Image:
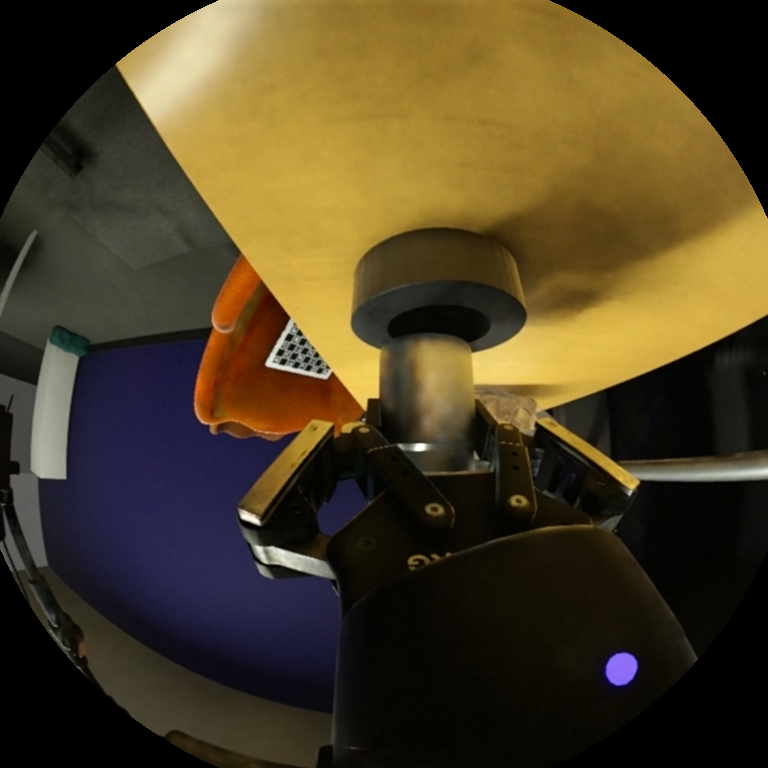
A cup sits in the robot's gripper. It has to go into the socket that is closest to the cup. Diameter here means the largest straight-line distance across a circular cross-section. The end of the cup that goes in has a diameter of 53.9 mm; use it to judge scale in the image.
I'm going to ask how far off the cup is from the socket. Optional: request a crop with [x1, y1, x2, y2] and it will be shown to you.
[330, 240, 610, 520]
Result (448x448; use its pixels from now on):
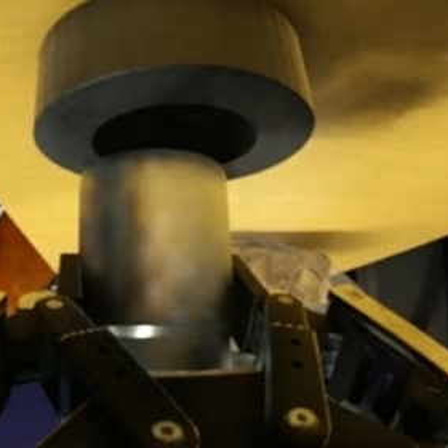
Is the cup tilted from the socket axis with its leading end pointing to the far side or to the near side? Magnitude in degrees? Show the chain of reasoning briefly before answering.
If it were straight, the cup would be seen about 69° from end-on
It's seen about 74° from end-on
Its tail end leans 74 - 69 = 5° to the far side, so its leading end points to the near side
So: near side, 5°
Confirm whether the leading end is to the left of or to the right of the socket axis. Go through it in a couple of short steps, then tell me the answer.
Leading end at (152, 167), socket at (174, 143)
Gap along the axis ≈ 2.5 mm
Pushed straight in, it lands at (152, 161)
Its miss has a component of 23.3 px left
Scale that way ≈ 2.84 px/mm
Offset = 23.3 / 2.84 = 8.2 mm
So: left
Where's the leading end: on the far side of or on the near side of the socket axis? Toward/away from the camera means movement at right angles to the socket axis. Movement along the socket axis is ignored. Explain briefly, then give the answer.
Leading end at (152, 167), socket at (174, 143)
Gap along the axis ≈ 2.5 mm
Pushed straight in, it lands at (152, 161)
Its miss has a component of 16.8 px to the far side
Scale that way ≈ 1.1 px/mm
Offset = 16.8 / 1.1 = 15.3 mm
So: far side
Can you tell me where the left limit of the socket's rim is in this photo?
(92, 147)
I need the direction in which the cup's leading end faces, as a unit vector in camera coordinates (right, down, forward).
[0.00, -0.99, 0.14]
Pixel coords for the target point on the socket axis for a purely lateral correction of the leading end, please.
(175, 150)
